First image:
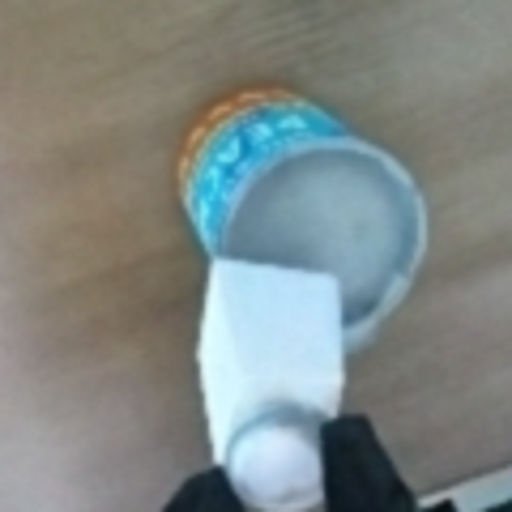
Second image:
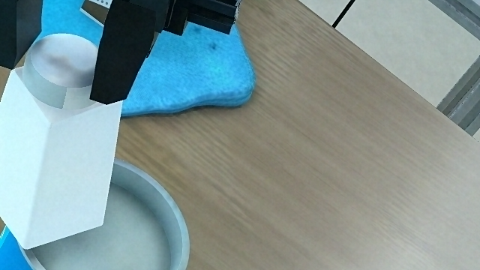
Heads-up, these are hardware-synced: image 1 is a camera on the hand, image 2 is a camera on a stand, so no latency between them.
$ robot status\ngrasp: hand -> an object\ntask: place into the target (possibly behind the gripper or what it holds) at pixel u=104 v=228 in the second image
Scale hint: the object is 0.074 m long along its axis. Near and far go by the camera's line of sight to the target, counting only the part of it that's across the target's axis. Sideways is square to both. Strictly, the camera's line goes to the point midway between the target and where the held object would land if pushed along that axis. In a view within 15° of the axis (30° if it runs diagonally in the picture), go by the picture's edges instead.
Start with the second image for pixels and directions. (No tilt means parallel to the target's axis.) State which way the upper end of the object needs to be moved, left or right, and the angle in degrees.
Right, 9 degrees
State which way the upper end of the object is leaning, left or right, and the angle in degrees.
Left, 9 degrees
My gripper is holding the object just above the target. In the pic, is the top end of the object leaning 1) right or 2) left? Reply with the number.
2
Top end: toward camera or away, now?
away
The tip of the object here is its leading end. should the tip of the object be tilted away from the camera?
yes
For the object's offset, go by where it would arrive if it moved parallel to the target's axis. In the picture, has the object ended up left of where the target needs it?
Yes
